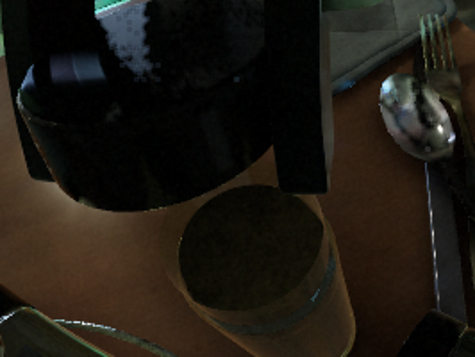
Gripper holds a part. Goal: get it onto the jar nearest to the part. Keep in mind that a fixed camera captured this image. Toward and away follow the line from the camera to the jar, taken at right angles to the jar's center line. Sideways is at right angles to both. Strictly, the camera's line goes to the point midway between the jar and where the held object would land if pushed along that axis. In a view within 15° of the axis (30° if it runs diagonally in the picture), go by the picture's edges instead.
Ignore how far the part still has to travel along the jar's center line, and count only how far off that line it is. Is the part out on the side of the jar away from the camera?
Yes
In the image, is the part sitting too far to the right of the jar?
No
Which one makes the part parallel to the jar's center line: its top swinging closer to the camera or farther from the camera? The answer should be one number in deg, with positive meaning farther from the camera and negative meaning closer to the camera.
-7.6
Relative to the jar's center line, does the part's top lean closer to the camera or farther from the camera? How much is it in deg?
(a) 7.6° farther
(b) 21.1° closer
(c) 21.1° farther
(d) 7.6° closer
a
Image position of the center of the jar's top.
(247, 245)
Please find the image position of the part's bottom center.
(164, 115)
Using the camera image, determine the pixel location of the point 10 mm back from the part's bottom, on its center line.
(148, 62)
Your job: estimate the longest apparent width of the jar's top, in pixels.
148
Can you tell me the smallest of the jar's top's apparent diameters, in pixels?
131
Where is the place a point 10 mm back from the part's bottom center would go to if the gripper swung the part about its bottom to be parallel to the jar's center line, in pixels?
(143, 69)
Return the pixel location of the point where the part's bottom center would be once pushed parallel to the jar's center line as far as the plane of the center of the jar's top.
(235, 241)
